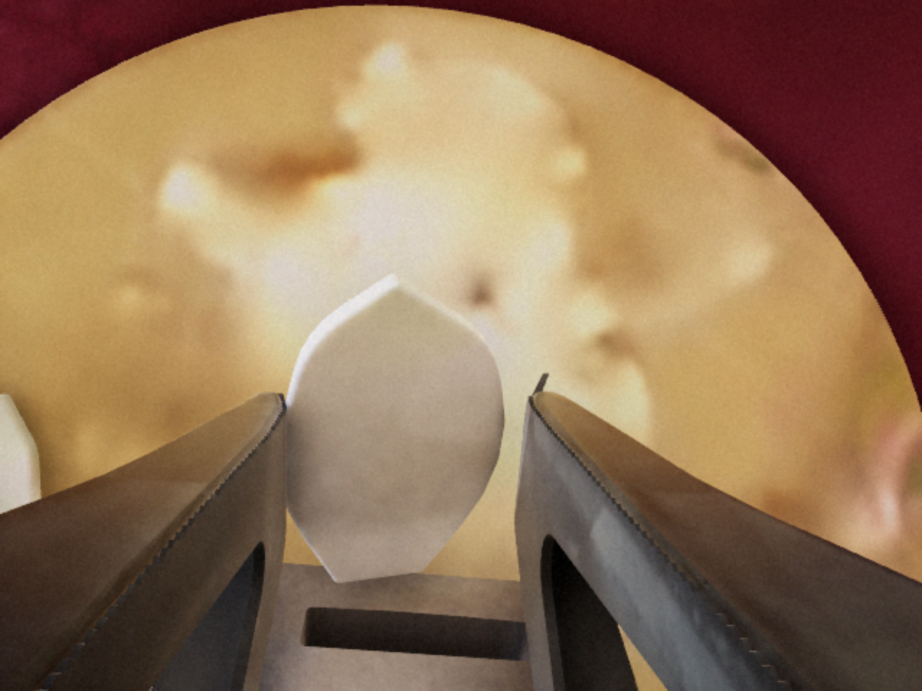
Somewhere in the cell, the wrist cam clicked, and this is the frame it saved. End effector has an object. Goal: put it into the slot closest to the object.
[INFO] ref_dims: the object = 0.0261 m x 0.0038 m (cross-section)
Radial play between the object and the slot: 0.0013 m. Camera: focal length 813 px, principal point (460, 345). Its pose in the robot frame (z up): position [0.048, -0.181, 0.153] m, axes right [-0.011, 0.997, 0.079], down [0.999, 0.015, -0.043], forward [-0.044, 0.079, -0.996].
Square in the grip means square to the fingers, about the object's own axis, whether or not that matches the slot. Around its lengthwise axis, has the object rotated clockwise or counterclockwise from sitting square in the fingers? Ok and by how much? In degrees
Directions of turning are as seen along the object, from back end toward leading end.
counterclockwise, 10°
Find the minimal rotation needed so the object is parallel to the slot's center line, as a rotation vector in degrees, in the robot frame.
[0, 1, 0]
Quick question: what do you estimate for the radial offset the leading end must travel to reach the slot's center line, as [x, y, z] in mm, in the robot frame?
[3.5, 5.9, 4.8]
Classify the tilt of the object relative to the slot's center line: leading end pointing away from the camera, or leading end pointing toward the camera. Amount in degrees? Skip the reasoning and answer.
toward, 1°
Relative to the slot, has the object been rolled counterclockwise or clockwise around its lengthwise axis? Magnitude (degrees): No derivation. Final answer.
counterclockwise, 10°
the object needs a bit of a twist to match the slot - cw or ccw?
cw
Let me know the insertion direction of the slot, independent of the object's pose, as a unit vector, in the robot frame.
[0.85, -0.08, -0.52]
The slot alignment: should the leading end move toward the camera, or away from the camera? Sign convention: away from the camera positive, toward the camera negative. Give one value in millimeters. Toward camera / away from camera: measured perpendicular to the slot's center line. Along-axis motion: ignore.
-5.3
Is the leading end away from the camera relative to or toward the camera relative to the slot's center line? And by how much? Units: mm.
away, 5.3 mm
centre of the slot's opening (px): (418, 632)
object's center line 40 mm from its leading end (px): (406, 290)
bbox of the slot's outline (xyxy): [299, 604, 534, 661]
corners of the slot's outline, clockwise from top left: (306, 604), (528, 620), (534, 661), (299, 645)
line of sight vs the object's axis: 46°
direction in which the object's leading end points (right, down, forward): [-0.13, 0.88, 0.46]
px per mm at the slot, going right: 8.0
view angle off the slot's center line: 42°
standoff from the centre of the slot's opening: 3.9 mm
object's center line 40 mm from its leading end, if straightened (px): (408, 293)
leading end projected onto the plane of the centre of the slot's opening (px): (373, 594)
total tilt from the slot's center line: 1°
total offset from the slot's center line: 8.4 mm
